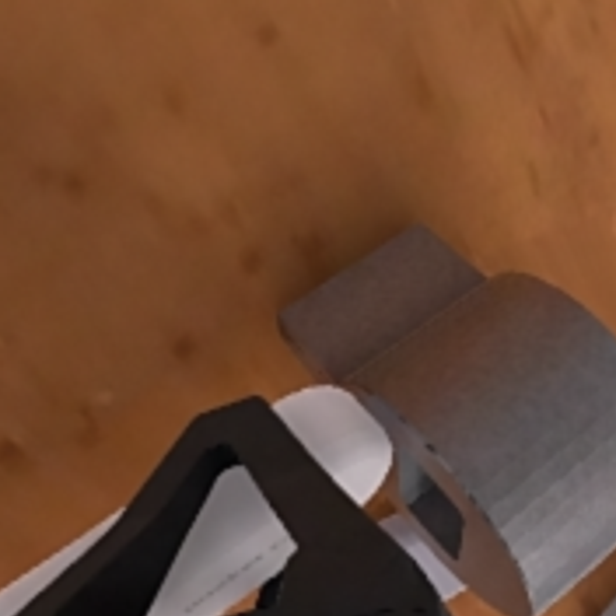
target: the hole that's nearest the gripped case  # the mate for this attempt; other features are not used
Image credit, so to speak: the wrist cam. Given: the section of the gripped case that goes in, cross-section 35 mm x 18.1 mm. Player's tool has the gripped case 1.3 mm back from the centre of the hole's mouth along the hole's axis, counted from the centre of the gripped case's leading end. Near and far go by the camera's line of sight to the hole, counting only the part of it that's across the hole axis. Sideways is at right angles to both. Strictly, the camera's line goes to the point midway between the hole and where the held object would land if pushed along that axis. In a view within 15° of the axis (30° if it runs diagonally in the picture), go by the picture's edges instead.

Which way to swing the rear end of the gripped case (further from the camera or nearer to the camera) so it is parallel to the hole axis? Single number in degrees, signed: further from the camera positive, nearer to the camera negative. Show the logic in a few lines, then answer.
If it were straight, the gripped case would be seen about 77° from end-on
It's seen about 76° from end-on
Its rear end leans 77 - 76 = 1° nearer to the camera, so its leading end points further from the camera
Answer: +1
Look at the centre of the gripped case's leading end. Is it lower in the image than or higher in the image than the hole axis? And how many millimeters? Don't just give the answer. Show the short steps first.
Leading end at (372,421), hole at (429,507)
Gap along the axis ≈ 1.3 mm
Pushed straight in, it lands at (377,417)
Its miss has a component of 102.7 px toward the top of the picture
Scale that way ≈ 4.84 px/mm
Offset = 102.7 / 4.84 = 21.2 mm
Answer: 21.2 mm higher
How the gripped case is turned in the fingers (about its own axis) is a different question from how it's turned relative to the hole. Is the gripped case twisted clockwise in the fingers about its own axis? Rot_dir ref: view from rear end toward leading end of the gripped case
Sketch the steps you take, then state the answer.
Across its leading end, its midline runs from (347,394) to (397,449)
Square in the fingers, that would run from (351,406) to (394,437)
So it's rolled about 29° clockwise
Answer: yes
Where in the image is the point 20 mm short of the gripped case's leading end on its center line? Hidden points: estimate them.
(292,480)
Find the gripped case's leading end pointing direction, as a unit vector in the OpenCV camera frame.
[0.74, -0.49, 0.46]
